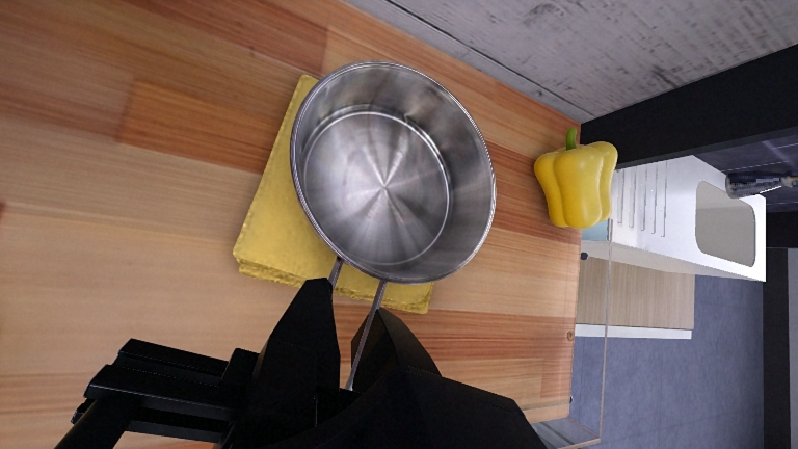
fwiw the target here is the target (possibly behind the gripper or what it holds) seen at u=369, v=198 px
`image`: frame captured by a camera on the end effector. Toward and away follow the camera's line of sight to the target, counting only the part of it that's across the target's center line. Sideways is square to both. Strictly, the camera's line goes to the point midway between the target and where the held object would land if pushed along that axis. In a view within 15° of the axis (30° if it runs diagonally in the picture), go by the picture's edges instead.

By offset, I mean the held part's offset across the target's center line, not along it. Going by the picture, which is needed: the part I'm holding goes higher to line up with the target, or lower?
lower
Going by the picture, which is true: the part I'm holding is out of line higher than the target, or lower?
higher
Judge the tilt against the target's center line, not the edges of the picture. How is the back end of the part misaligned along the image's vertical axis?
Tilted up
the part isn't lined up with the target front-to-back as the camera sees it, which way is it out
back, away from the camera
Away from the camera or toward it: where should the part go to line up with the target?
Toward it
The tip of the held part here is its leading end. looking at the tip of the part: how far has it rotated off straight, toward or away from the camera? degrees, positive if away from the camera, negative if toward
-6°
